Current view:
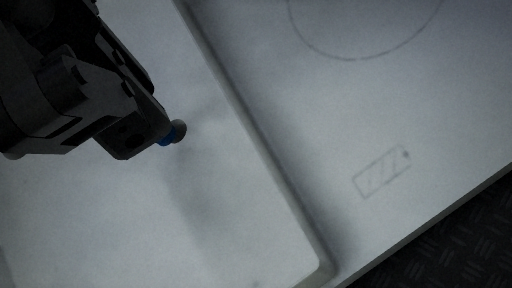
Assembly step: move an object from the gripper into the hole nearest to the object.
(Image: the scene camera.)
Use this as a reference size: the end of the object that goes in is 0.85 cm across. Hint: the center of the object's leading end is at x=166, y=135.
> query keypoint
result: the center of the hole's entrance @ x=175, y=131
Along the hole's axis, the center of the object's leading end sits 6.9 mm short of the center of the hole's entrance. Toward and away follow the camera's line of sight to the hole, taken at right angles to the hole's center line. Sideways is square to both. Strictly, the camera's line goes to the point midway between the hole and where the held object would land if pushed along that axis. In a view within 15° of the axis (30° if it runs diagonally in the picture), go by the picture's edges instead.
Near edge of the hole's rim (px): x=184, y=136
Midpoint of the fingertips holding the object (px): x=126, y=109
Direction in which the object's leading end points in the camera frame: [0.46, 0.38, 0.80]
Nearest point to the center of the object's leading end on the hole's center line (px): x=164, y=124
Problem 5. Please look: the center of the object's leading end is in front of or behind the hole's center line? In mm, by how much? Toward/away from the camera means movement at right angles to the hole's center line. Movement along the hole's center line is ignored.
3.0 mm in front
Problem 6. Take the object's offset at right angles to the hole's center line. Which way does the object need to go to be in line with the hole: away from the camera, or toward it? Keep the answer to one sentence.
It needs to go away from the camera.
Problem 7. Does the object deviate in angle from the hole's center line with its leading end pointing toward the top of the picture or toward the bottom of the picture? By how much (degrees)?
4 degrees down
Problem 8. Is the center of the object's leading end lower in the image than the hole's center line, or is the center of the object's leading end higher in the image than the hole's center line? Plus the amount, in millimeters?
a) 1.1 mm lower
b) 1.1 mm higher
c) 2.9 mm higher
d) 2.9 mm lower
d
